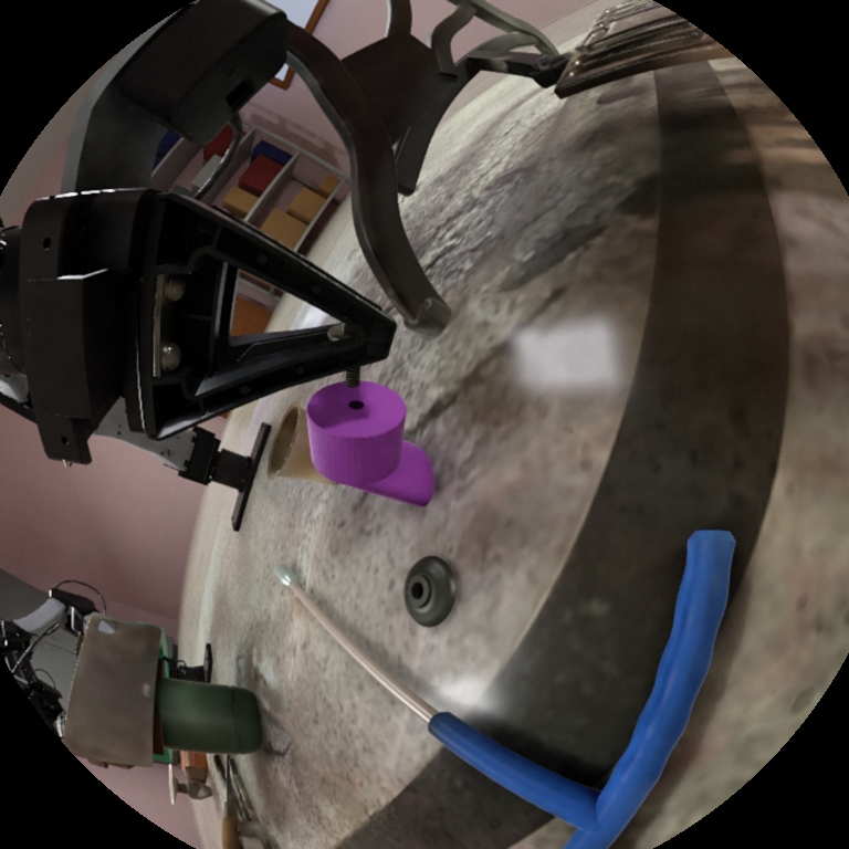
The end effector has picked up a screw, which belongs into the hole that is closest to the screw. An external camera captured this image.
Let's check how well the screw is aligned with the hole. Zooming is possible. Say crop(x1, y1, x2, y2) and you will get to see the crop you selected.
crop(290, 320, 410, 440)
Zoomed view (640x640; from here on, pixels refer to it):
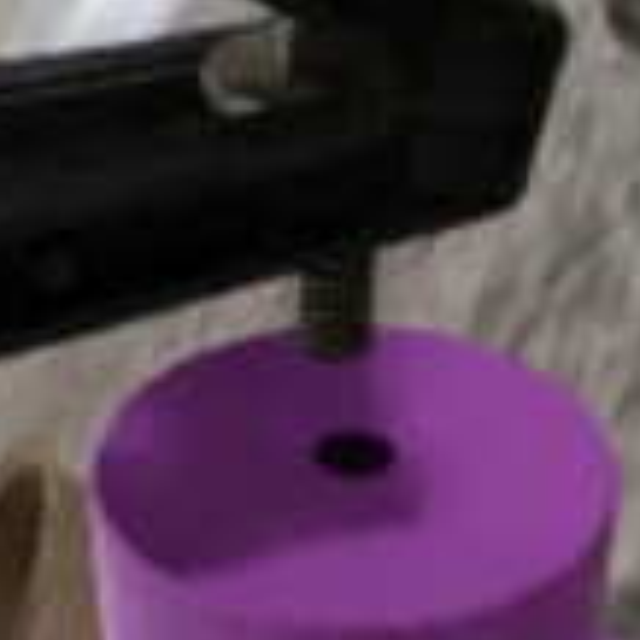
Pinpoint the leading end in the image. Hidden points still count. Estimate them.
(334, 351)
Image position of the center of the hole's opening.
(354, 453)
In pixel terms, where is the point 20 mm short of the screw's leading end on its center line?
(345, 100)
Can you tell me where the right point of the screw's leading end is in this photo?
(373, 352)
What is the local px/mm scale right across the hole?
12.8
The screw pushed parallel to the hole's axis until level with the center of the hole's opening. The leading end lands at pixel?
(333, 466)
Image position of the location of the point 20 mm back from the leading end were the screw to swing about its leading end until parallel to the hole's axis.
(340, 99)
